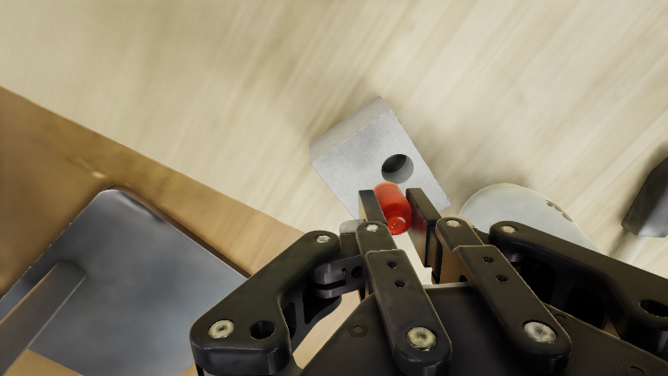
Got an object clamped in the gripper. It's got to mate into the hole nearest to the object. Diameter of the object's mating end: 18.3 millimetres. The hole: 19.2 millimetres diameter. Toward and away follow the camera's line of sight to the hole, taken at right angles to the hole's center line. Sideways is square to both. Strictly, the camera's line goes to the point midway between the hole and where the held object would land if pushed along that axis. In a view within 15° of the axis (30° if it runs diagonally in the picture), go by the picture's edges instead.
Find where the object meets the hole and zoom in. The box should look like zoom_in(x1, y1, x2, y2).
zoom_in(290, 120, 430, 260)
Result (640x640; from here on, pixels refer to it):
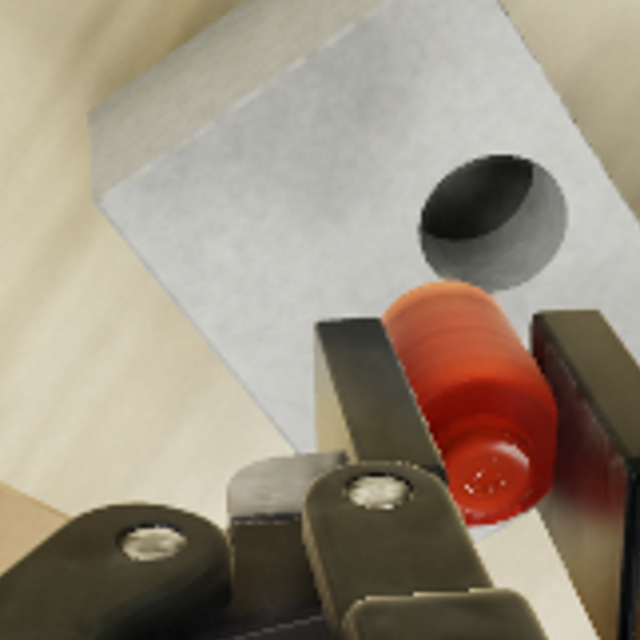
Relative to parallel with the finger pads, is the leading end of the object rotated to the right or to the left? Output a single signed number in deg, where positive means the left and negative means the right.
-1
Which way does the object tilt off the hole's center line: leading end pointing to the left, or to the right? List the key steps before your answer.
Leading end at [440, 339]
20 mm back along its center line: [471, 433]
If it were straight, that would be at [481, 428]
The difference has a component of 11.1 px to the left
At about 9.7 px/mm, that's 11.1 / 9.7 = 1.1 mm
Its tail end leans asin(1.1 / 20) = 3° that way, so its leading end points to the right
Answer: Right
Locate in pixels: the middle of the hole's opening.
[493, 225]
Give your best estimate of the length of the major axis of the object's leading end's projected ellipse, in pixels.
139 px
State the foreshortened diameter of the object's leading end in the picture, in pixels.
118 px
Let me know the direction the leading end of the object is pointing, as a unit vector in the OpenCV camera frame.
[-0.03, -0.47, 0.88]
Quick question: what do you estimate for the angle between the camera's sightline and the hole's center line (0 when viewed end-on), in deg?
28 deg
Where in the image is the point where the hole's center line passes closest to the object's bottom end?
[543, 308]
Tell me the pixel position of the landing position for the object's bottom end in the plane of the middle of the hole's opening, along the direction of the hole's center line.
[401, 254]
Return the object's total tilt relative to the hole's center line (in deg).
3 deg
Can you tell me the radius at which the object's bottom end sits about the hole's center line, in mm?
12.1 mm
